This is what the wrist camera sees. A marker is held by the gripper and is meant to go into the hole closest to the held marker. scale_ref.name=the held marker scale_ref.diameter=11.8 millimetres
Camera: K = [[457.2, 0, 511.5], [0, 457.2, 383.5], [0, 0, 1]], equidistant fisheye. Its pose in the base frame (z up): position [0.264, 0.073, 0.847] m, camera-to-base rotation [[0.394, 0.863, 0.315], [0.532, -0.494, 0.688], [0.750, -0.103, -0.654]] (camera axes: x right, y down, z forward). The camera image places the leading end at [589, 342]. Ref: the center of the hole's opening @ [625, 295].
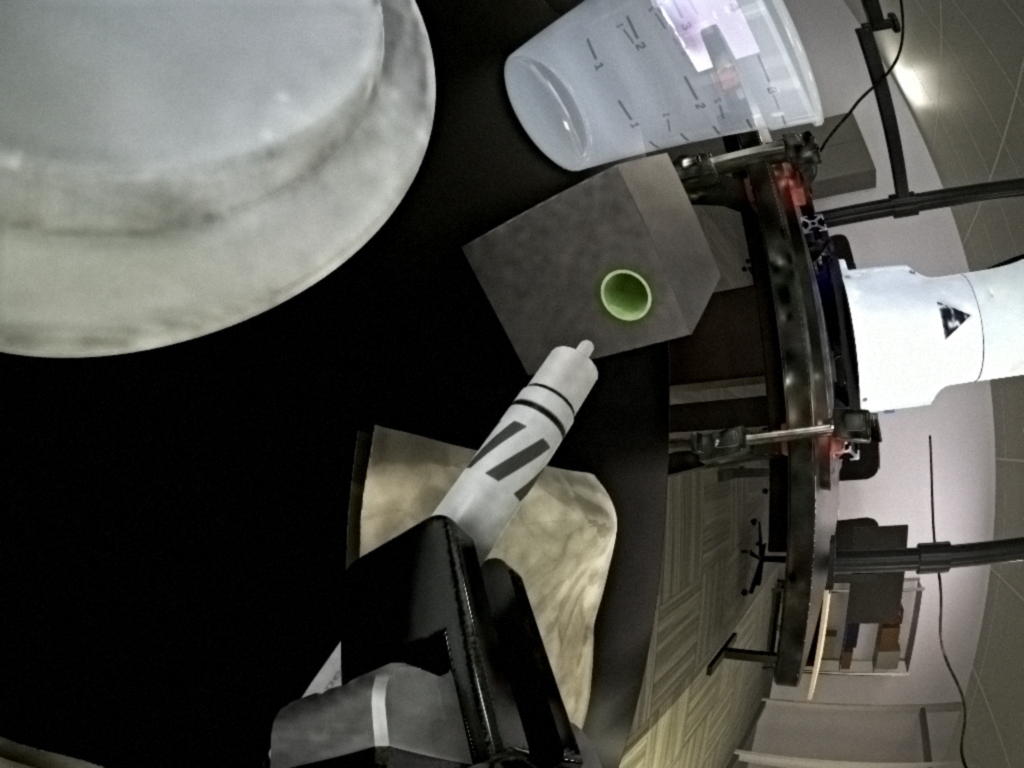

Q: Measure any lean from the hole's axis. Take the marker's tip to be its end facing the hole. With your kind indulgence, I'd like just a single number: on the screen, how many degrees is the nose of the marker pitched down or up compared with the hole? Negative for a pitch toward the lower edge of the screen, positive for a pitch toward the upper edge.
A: +18°
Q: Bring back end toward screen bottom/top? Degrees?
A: Toward screen top, 18°
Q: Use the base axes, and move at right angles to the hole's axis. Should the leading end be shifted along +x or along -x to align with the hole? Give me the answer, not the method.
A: -x
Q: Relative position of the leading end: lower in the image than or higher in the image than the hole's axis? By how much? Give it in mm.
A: 0 mm
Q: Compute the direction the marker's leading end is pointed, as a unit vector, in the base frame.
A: [-0.26, 0.95, 0.17]
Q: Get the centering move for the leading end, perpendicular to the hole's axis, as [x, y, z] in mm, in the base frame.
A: [-1.0, 0.0, -1.4]
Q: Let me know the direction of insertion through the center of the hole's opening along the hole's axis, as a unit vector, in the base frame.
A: [0.00, 1.00, 0.00]
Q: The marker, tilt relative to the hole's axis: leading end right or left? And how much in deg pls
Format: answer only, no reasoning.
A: right, 1°
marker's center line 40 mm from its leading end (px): [486, 496]
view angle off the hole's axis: 29°
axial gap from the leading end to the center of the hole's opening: 28 mm
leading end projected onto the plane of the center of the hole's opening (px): [631, 297]
